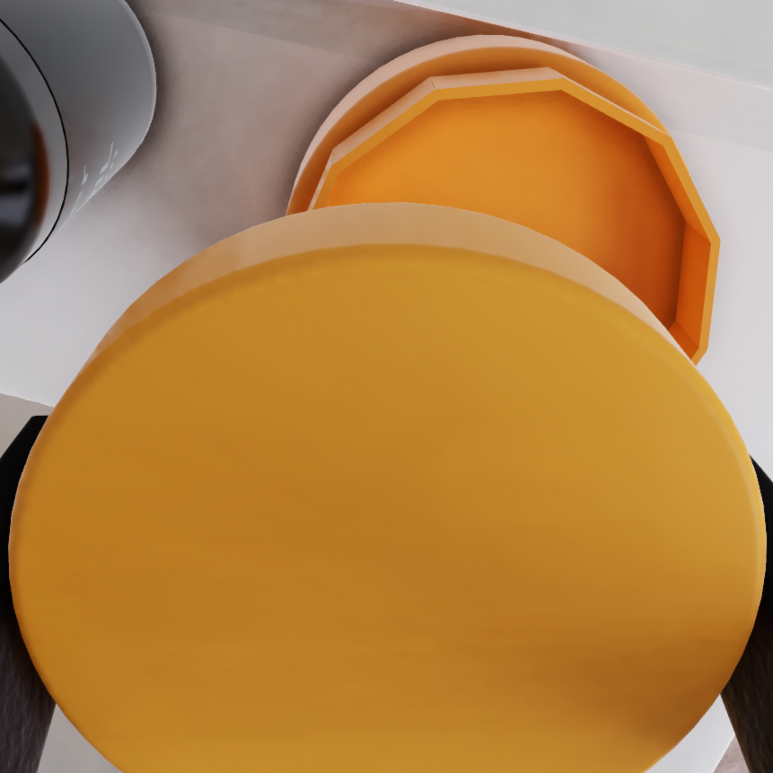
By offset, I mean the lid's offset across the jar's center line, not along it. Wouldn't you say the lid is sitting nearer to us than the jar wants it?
No
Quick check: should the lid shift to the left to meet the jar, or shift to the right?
It should shift to the right.
